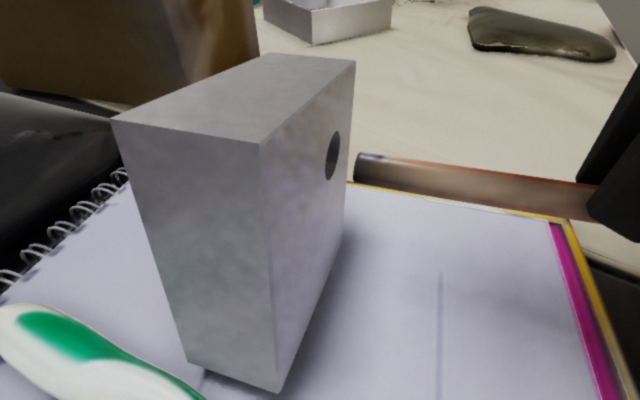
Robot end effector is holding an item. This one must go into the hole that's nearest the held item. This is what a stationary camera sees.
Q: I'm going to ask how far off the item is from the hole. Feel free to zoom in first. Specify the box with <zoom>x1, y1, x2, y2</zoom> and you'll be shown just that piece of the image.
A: <zoom>260, 50, 470, 260</zoom>
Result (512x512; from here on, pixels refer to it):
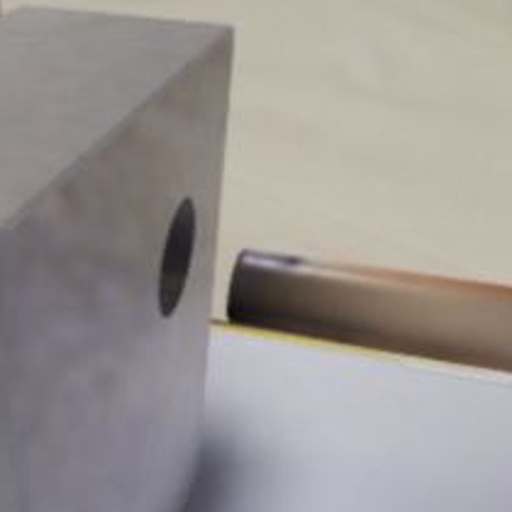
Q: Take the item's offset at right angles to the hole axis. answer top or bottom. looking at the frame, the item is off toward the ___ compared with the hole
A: bottom
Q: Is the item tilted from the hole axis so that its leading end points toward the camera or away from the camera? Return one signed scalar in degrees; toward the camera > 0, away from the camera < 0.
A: -2.0
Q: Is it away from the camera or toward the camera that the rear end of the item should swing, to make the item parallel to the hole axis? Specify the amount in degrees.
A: Away, 2.0°
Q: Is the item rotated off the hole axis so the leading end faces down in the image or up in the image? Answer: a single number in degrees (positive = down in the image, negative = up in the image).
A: 0.9
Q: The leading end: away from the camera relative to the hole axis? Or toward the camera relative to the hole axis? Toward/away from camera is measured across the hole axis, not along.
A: Away
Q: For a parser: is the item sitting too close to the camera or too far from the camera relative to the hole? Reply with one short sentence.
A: It is too far from the camera.
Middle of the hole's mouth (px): x=177, y=258
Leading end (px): x=236, y=285
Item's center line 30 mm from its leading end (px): x=507, y=328
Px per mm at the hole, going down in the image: 8.7
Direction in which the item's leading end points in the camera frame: [-0.94, -0.18, 0.27]
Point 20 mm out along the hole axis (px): x=352, y=287
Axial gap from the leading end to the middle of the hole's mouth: 6.8 mm
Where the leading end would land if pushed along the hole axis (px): x=181, y=276
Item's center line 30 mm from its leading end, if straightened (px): x=505, y=332
